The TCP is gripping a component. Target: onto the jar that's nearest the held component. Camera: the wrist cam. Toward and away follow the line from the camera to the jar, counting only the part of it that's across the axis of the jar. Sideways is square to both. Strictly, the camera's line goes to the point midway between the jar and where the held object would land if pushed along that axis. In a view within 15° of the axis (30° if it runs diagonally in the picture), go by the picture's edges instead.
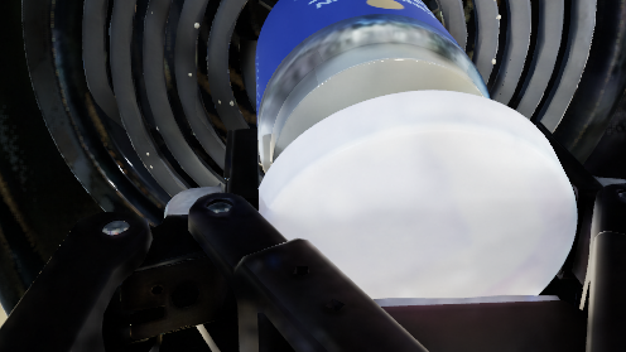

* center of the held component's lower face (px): [404, 216]
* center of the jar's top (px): [386, 167]
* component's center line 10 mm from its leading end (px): [413, 250]
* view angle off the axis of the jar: 32°
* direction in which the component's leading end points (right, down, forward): [-0.04, -0.59, 0.81]

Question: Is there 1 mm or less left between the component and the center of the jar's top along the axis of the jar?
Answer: no
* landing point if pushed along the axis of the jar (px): [381, 159]
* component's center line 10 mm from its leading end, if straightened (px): [415, 243]

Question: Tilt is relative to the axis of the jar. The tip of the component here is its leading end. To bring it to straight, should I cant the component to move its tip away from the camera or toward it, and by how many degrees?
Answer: Tip away from the camera, 10°

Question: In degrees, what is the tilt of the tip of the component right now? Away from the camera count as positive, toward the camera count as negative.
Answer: -10°

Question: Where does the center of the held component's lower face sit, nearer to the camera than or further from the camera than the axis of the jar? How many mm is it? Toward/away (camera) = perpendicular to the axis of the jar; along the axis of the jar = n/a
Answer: 2.7 mm nearer

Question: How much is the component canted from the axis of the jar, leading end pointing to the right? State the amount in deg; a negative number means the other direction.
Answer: +4

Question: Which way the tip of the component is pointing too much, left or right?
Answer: It points too much to the right.
